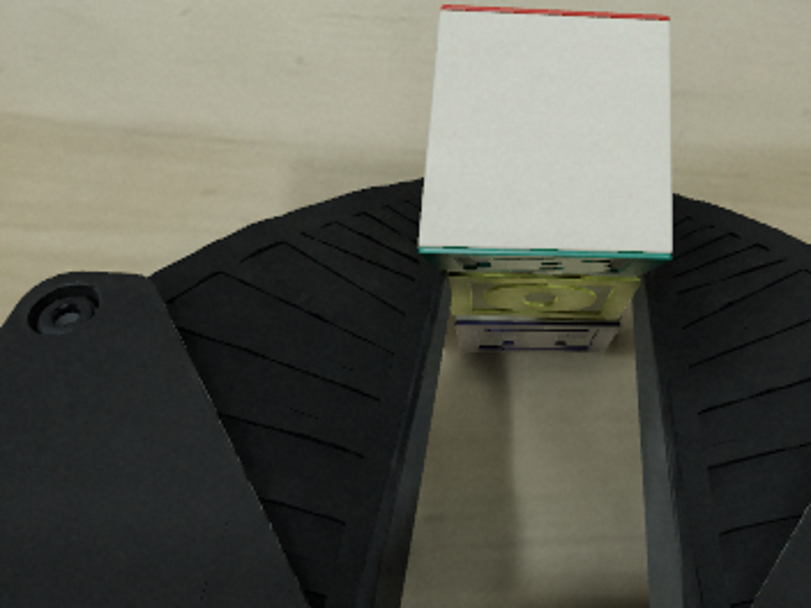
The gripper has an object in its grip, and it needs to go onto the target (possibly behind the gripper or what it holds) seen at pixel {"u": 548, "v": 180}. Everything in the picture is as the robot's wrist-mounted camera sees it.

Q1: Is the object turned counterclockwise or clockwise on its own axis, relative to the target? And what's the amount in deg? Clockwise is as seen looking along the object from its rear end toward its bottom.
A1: 0 degrees
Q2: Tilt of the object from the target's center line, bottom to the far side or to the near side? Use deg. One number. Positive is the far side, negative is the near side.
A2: +10
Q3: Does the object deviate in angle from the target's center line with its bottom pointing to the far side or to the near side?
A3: far side
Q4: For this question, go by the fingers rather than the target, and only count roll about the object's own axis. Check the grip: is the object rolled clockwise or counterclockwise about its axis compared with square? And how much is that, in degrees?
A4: counterclockwise, 1 degree
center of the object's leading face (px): [545, 169]
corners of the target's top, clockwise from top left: [461, 86], [640, 95], [643, 283], [442, 277]
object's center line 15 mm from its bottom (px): [548, 149]
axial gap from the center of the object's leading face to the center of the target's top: 5 mm
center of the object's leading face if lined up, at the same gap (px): [549, 169]
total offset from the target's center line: 1 mm
